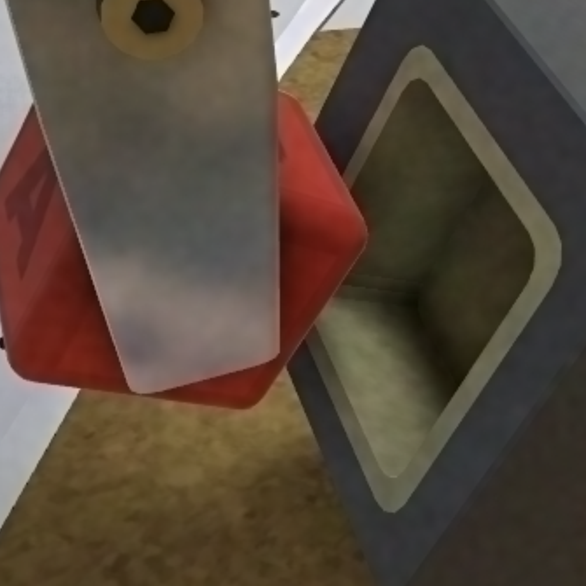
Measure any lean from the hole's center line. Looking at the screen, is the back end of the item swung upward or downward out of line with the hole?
upward
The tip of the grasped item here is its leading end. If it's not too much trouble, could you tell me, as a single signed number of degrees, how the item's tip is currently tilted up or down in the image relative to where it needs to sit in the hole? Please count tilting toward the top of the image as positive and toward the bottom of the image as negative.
-5.2°
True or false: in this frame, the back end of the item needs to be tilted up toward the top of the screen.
False
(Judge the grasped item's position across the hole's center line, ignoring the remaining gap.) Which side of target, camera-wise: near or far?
Far.
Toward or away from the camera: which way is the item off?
Away from the camera
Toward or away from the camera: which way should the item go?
Toward the camera
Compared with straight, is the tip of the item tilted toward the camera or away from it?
The tip is tilted 2.9° away from the camera.
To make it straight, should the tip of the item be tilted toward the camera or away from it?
The tip should be tilted 2.9° toward the camera.
